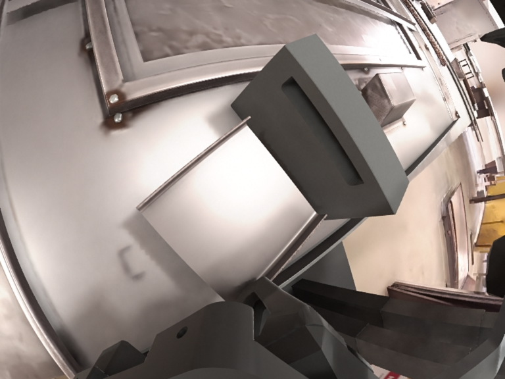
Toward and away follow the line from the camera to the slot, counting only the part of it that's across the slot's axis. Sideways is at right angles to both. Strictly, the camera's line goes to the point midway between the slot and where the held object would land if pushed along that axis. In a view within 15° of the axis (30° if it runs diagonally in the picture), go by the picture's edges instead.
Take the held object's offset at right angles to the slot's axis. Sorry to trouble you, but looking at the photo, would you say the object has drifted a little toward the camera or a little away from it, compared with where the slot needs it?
away
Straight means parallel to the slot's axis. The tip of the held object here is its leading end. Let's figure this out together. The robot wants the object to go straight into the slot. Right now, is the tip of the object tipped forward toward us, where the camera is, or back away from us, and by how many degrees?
Forward toward us, 4 degrees.
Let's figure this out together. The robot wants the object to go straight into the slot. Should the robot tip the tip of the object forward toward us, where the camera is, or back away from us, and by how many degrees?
Back away from us, 4 degrees.
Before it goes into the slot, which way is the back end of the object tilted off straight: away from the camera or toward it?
The back end is tilted 4° away from the camera.
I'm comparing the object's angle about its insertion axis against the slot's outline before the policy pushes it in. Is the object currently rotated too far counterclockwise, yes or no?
Yes.
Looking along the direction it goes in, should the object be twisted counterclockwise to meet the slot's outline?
No.
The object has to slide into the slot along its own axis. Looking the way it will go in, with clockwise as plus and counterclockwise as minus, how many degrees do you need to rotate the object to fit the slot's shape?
+2°
